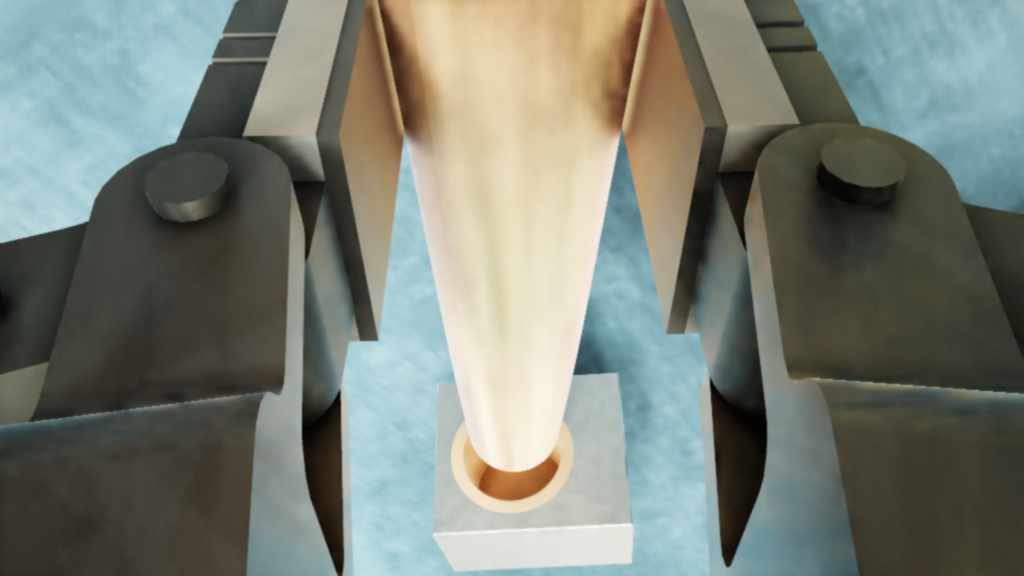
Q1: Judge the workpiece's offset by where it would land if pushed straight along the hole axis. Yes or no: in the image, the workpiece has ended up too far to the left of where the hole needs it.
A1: No
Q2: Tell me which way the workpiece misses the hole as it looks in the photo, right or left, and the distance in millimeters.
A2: Right, 2.2 millimeters
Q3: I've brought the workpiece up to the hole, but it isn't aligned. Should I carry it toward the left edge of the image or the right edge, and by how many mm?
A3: The left edge, 2.2 mm
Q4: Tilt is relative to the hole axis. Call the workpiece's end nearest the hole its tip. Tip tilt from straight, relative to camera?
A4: 10° away from the camera.
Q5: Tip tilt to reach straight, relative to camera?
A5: 10° toward the camera.
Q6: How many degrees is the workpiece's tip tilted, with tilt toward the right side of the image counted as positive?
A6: -4°
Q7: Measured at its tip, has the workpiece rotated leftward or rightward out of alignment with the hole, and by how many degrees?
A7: Leftward, 4°
